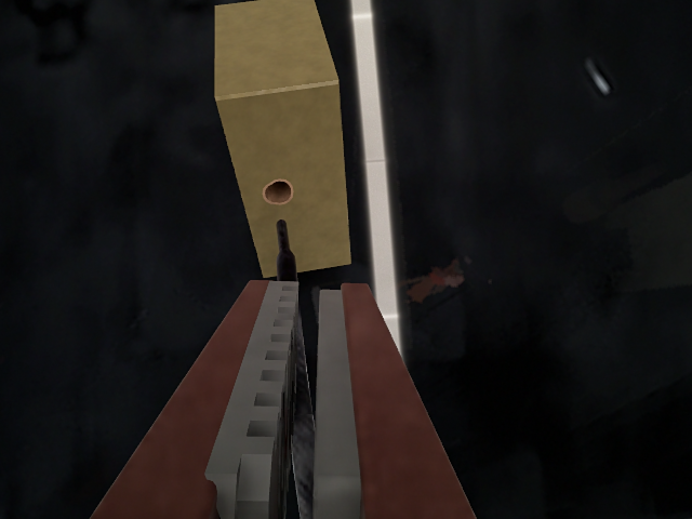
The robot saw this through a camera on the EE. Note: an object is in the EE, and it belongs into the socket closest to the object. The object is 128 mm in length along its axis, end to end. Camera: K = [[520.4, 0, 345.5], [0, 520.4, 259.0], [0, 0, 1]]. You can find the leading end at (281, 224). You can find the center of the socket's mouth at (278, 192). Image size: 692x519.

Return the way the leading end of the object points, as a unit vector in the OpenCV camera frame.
[-0.18, -0.71, 0.69]
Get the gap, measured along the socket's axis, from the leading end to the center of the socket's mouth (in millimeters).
2.5 mm
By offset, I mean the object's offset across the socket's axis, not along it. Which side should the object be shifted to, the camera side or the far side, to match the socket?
The camera side, 6.1 mm.
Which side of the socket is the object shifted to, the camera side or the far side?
The far side, 6.1 mm.
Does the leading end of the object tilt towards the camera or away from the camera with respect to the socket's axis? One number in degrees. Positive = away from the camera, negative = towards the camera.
2.1
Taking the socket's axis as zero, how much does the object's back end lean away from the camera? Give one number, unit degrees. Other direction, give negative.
-2.1
